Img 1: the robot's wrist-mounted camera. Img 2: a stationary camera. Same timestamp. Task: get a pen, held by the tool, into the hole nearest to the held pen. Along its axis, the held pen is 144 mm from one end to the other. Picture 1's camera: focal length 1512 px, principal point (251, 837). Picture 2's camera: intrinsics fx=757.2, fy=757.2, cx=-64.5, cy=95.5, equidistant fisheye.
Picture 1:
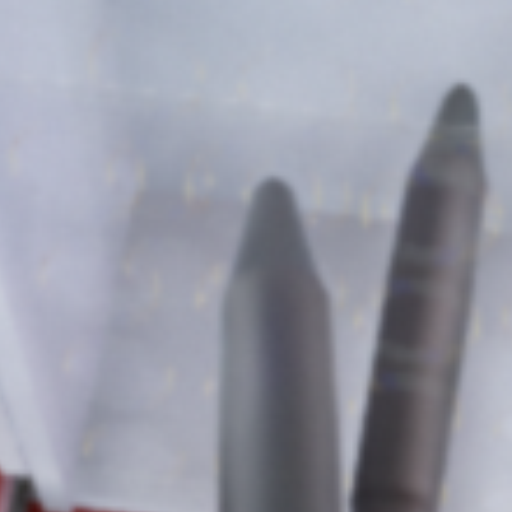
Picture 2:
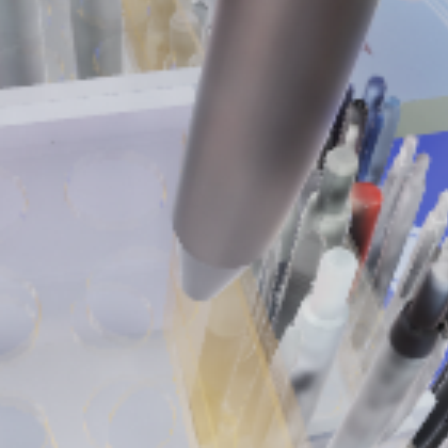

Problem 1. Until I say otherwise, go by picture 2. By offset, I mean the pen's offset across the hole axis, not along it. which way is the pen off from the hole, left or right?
right
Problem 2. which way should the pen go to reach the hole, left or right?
left
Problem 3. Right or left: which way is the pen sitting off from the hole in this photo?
right
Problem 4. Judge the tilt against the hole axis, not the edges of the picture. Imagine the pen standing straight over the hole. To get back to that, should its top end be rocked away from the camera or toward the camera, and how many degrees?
Away from the camera, 9 degrees.
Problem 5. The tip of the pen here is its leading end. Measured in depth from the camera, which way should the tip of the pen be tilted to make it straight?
Toward the camera
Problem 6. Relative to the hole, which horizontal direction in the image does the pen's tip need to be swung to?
Right
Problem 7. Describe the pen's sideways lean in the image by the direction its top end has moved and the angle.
Right, 5°
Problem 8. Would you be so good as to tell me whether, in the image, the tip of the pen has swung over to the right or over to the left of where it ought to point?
It has swung 5° over to the left.
